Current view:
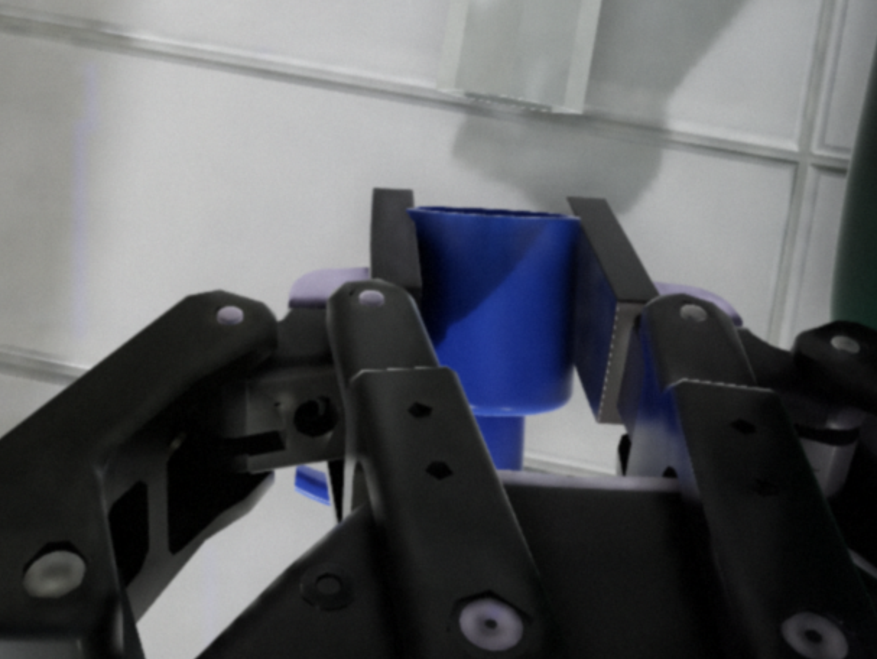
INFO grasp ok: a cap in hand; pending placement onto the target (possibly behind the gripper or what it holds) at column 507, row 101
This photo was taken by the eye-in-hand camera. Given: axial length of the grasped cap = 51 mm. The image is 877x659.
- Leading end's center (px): [491, 211]
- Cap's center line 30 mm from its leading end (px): [484, 388]
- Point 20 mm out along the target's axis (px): [487, 216]
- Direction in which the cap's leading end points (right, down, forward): [0.05, -1.00, 0.03]
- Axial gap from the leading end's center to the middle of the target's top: 19 mm
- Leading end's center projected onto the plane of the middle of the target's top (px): [510, 101]
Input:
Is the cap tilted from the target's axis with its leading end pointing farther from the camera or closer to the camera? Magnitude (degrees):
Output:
0°
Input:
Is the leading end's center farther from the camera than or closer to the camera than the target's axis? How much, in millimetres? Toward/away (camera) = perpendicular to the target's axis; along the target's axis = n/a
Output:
Unclear from this view: probably between 5 mm closer and 12 mm farther. A closer look or another angle would help.
